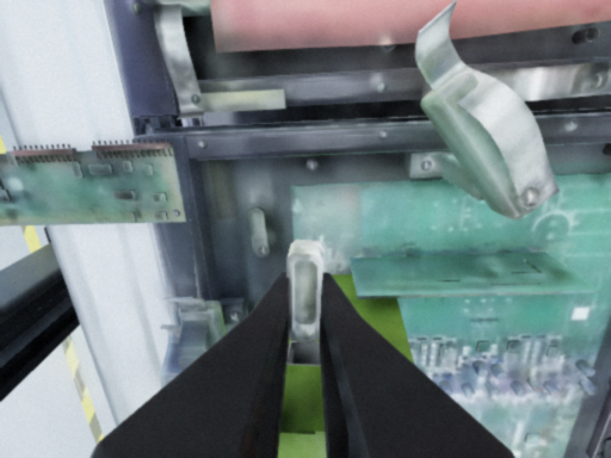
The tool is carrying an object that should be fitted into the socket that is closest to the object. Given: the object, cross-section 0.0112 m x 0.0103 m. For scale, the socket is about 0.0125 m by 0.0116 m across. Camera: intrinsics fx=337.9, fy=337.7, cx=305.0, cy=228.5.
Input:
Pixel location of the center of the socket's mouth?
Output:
[305, 352]
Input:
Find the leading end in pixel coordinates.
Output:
[304, 331]
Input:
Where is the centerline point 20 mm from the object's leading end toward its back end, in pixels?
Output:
[305, 287]
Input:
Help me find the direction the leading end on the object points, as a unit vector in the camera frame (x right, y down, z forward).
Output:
[-0.02, 0.89, 0.46]
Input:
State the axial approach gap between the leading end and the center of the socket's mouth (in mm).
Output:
12.1 mm
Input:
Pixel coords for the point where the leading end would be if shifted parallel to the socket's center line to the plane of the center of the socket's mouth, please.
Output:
[305, 358]
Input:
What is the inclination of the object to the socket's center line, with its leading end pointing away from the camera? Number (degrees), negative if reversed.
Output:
+6
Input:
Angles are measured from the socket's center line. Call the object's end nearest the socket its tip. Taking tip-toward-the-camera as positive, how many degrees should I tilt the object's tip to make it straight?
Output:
6 degrees
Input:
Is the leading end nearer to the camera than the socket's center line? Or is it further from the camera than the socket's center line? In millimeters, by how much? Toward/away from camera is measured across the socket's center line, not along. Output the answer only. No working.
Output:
Nearer, 2.7 mm
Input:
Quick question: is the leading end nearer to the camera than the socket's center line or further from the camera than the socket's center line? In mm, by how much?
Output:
Nearer, 2.7 mm
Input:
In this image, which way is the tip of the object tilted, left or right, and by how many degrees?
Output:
Left, 4 degrees
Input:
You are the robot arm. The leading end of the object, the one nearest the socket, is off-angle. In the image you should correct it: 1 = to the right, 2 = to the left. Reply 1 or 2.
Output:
1
